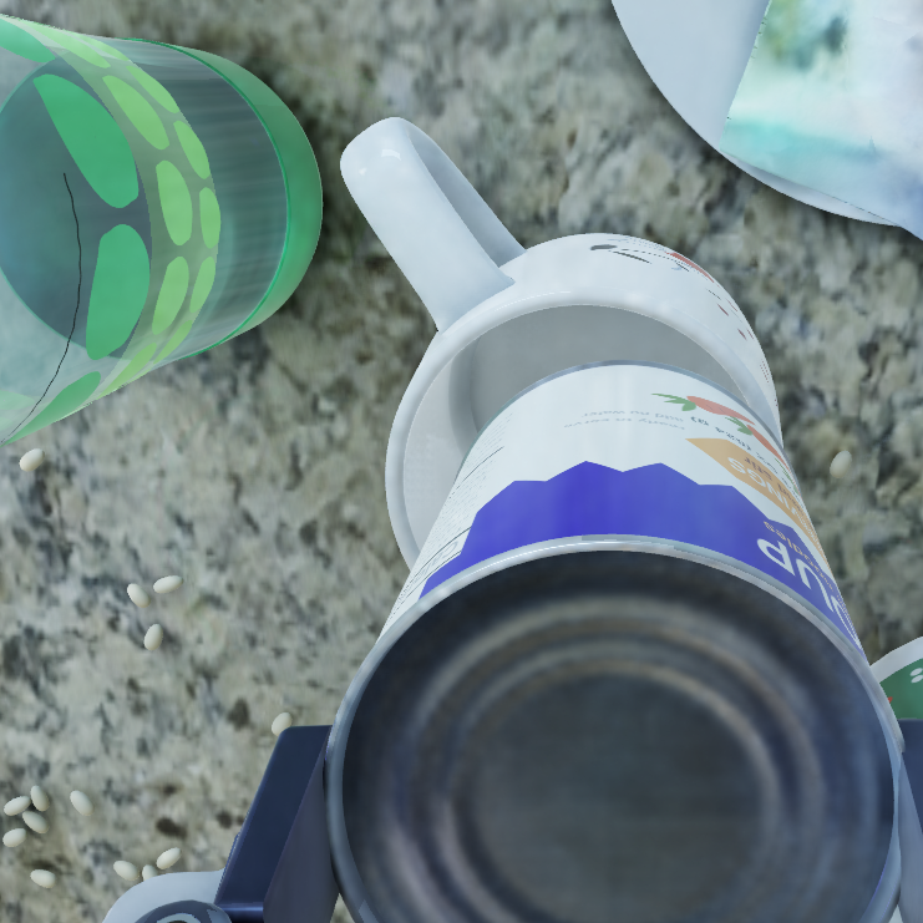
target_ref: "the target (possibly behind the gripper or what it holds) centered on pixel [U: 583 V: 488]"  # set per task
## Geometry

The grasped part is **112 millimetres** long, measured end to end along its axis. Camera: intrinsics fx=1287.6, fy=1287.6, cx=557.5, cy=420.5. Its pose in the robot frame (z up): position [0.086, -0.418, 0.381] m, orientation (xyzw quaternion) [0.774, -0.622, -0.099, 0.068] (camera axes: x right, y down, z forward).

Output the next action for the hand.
Move the grasped part 10.1 mm to the left and 4.8 mm nearer to the camera. Then push it straight in.
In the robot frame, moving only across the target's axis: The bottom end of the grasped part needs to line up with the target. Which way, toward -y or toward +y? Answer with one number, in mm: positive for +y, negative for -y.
10.5
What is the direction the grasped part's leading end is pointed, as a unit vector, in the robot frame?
[0.01, 0.01, -1.00]
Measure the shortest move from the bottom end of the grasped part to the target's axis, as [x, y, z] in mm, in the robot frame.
[3.7, 10.5, 0.0]
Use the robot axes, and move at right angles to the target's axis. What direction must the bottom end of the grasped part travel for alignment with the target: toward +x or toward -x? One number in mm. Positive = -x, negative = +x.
-3.7
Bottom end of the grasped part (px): (625, 533)
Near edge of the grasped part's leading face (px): (645, 360)
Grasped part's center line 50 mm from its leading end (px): (621, 627)
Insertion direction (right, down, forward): [0.07, -0.23, 0.97]
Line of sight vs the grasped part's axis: 19 degrees
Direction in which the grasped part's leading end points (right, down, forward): [0.06, -0.24, 0.97]
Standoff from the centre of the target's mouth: 13.7 mm
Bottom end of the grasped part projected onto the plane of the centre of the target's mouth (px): (626, 514)
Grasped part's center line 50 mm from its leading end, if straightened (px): (620, 624)
